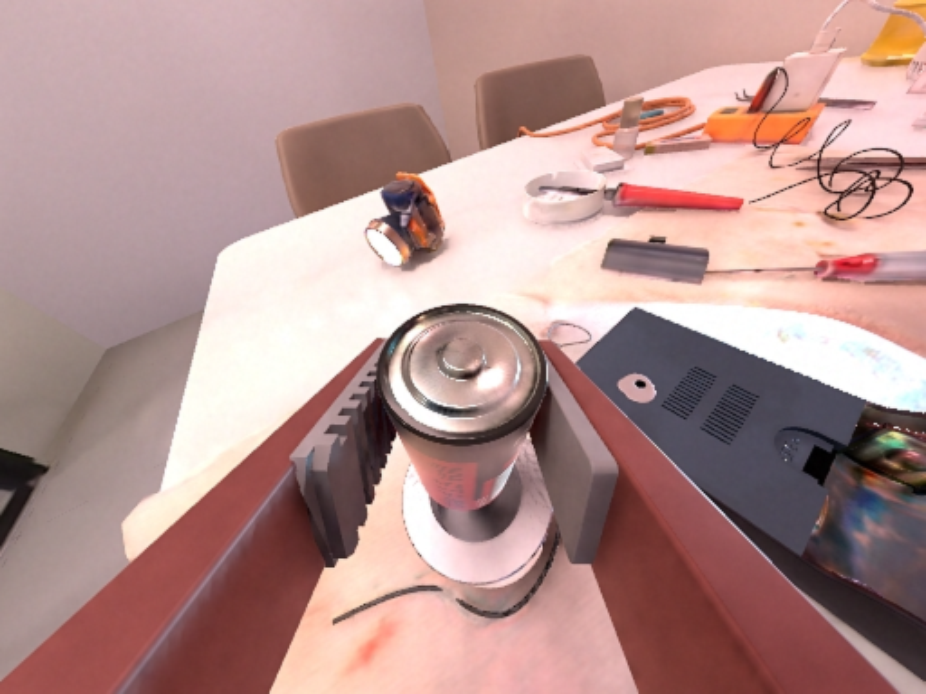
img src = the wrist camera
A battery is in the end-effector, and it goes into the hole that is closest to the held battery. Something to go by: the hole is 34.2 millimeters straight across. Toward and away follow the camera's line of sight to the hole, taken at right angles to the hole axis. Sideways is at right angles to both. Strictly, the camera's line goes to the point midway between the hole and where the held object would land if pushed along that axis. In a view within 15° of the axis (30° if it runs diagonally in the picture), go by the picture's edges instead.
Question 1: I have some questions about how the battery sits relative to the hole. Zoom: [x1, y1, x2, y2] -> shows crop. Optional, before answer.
[300, 270, 610, 580]
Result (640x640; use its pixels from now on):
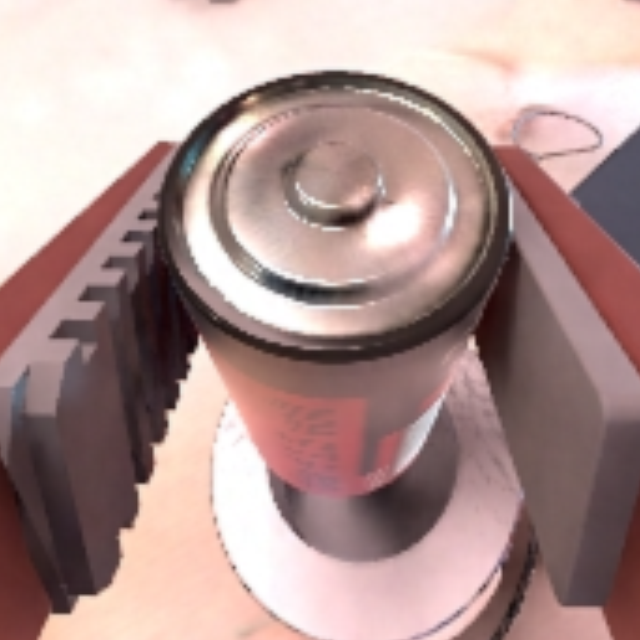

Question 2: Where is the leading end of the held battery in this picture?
(338, 390)

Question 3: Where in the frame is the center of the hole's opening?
(360, 445)

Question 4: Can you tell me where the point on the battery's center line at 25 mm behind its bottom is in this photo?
(337, 330)

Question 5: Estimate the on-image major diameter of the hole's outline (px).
210

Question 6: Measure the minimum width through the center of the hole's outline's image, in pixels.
192

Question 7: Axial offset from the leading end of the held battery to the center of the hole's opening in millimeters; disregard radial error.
13.2 mm

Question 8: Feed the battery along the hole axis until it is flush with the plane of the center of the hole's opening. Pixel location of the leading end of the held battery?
(350, 416)

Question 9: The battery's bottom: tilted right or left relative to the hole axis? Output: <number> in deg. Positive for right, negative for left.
-7

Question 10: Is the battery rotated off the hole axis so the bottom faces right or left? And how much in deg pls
7° left

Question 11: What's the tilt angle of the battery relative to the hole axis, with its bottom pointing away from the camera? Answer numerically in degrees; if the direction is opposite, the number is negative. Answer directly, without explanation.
7

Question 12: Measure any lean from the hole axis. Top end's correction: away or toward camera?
away

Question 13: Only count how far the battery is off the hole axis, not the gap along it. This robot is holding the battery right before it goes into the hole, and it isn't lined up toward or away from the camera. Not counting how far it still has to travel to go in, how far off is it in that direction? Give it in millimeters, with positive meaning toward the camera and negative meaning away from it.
-5.4 mm
